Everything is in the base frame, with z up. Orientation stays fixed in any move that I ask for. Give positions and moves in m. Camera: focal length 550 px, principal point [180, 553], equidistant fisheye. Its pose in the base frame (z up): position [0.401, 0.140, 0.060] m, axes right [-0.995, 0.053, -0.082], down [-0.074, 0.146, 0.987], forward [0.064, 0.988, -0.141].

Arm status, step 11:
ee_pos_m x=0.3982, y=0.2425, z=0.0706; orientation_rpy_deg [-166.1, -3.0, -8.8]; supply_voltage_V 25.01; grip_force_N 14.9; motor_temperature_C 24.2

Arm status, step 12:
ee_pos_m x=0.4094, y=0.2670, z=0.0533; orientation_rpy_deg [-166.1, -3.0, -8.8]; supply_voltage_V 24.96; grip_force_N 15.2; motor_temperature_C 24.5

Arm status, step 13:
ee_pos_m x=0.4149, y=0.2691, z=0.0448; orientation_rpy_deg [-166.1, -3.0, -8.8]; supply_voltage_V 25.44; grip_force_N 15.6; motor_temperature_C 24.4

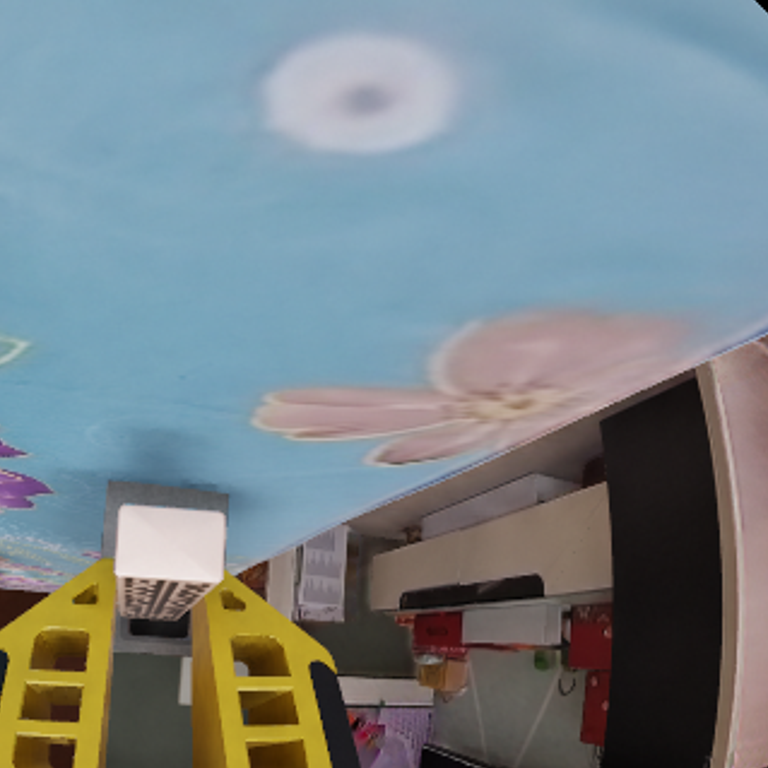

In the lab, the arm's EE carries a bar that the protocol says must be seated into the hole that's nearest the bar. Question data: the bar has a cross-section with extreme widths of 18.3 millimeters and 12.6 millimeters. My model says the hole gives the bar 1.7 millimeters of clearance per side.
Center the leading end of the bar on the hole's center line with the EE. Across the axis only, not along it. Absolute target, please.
x=0.4103, y=0.2696, z=0.0485

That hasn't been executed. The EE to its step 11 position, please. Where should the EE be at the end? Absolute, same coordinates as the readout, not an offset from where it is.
x=0.3982, y=0.2425, z=0.0706

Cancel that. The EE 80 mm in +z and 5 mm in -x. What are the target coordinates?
x=0.4099, y=0.2691, z=0.1248
